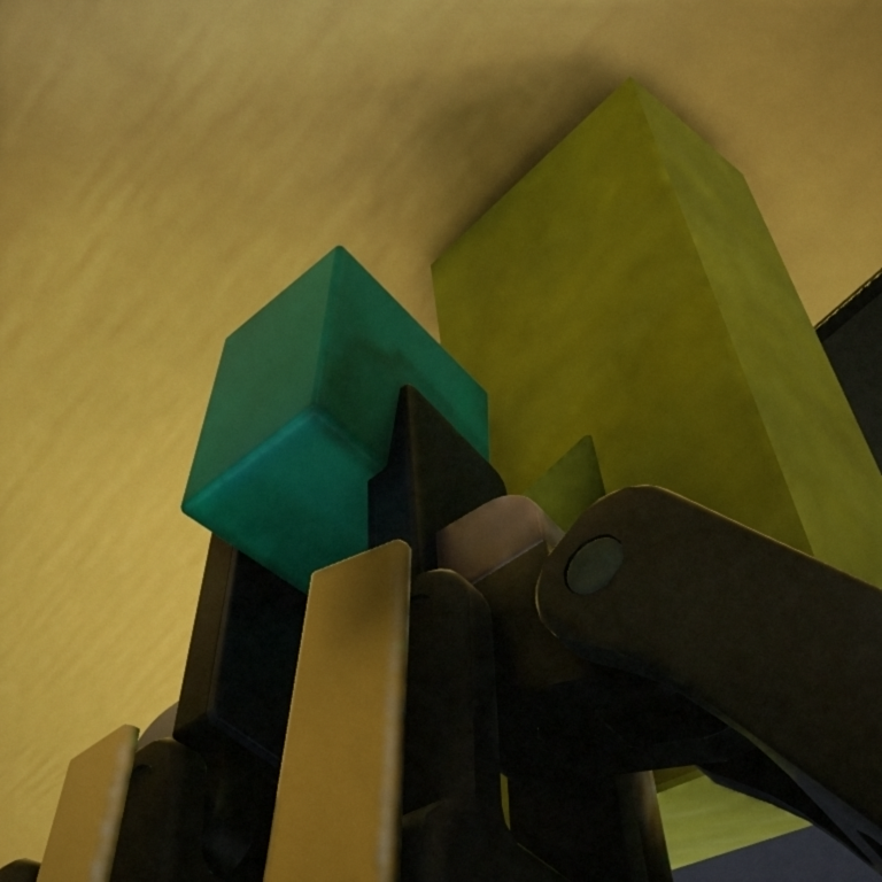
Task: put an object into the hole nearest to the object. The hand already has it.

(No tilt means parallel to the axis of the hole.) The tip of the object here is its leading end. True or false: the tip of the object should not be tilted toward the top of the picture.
False
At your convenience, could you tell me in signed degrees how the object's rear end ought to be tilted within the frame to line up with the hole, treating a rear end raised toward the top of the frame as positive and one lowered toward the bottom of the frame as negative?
-14°
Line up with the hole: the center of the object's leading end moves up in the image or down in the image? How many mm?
down, 0.5 mm
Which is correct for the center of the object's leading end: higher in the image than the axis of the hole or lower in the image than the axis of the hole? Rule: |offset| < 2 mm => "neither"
neither
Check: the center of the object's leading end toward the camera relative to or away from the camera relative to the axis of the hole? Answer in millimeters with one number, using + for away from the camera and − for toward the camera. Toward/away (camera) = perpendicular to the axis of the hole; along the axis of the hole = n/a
2.6
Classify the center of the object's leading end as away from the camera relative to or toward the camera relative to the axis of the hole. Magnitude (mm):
away, 2.6 mm
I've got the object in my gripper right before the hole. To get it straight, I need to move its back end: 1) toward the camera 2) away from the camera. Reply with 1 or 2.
2
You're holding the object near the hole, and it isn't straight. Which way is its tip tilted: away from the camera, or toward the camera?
away
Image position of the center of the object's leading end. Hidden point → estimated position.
[432, 509]
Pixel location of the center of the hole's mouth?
[557, 562]
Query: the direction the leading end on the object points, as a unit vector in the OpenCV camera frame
[0.62, 0.55, 0.56]
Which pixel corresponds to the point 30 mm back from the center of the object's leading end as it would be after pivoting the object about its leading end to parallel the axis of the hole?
[251, 437]
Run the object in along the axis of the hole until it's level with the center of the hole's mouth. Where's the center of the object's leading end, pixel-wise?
[547, 554]
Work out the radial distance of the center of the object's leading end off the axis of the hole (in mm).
2.7 mm
